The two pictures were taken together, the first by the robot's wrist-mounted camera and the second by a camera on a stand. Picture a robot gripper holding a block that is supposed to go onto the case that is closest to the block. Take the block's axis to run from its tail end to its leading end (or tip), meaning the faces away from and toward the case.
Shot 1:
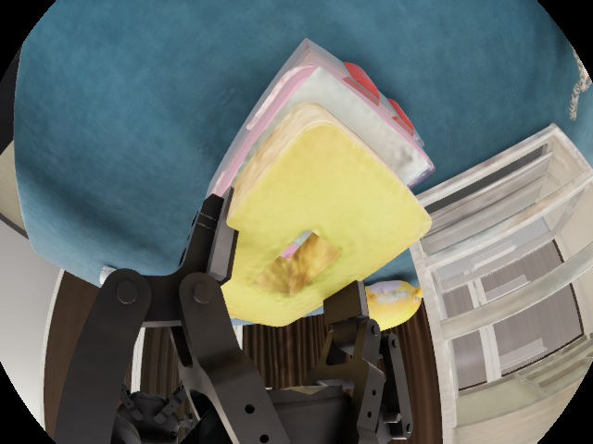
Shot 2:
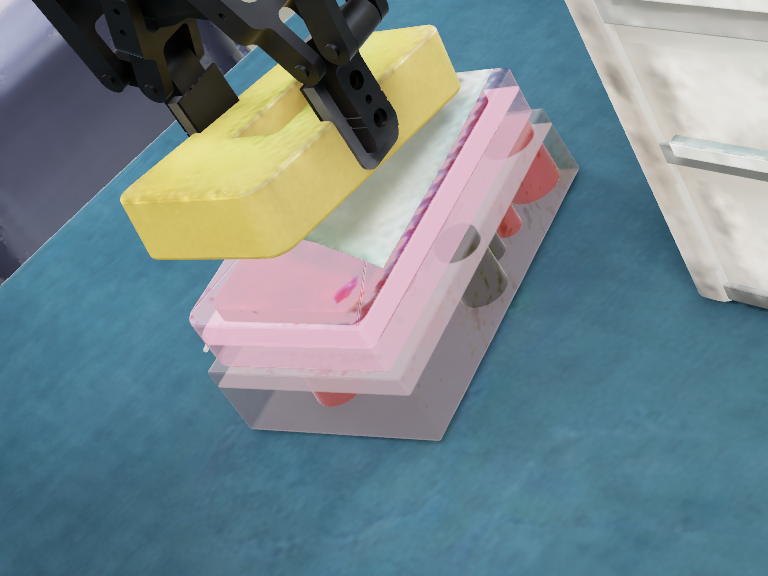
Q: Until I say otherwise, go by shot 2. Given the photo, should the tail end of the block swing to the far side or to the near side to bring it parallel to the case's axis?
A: Near side
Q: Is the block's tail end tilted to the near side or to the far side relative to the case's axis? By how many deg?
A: 10.1 deg to the far side
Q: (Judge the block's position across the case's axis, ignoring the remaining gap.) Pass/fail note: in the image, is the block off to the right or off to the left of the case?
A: Off to the left
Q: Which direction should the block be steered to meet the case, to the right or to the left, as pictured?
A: It should be steered to the right.
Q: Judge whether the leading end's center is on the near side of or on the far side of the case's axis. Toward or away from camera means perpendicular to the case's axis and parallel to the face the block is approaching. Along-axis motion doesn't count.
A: Far side
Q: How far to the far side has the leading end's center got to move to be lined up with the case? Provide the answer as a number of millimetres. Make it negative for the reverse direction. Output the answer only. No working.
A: -2.6
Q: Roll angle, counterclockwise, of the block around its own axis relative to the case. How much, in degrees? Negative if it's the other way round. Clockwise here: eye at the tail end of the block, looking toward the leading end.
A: -4.7
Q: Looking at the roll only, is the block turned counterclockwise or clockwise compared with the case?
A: Clockwise
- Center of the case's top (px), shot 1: x=300, y=209
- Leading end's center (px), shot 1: x=286, y=231
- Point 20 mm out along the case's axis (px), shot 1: x=302, y=242
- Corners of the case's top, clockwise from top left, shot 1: x=315, y=60, x=437, y=171, x=294, y=268, x=195, y=240
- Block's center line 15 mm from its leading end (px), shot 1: x=289, y=255
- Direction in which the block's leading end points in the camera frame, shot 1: [-0.11, -0.68, 0.73]
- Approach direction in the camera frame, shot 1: [-0.04, -0.81, 0.58]
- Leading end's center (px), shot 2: x=309, y=171
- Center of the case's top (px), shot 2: x=346, y=192
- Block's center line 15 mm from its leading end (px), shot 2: x=291, y=134
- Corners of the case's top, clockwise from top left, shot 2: x=336, y=82, x=510, y=64, x=359, y=328, x=177, y=325
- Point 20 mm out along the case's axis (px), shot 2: x=320, y=151
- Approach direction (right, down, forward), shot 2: [0.45, 0.69, 0.57]
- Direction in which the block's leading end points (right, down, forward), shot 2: [0.40, 0.82, 0.42]
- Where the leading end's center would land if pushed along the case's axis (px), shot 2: x=328, y=200
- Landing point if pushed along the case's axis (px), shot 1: x=286, y=208
